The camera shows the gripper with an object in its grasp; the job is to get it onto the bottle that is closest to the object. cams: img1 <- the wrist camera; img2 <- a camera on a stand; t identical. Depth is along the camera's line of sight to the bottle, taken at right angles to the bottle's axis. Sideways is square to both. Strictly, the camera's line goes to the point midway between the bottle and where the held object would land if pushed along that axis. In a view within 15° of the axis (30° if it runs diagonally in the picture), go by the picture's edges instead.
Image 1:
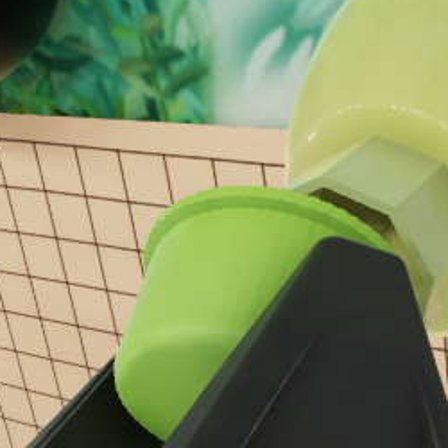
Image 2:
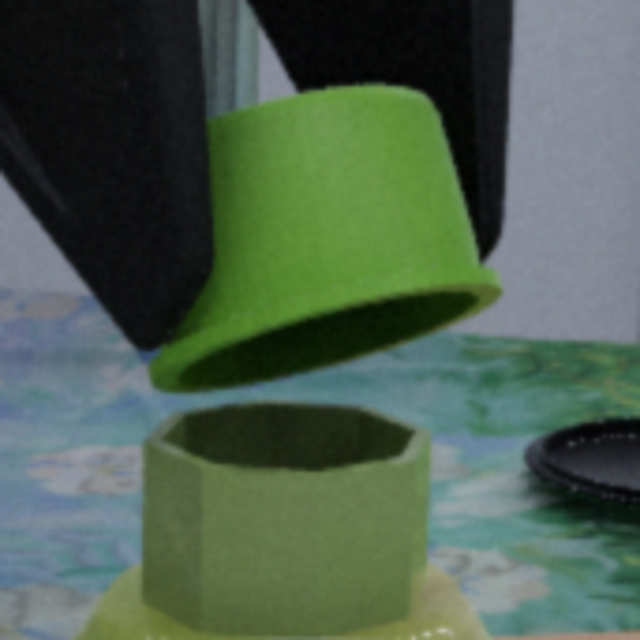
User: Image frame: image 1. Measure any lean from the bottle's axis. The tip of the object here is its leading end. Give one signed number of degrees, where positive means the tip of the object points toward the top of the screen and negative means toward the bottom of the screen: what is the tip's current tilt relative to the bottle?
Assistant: 27
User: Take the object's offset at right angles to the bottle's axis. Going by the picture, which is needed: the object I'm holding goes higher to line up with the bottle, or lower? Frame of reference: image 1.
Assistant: lower
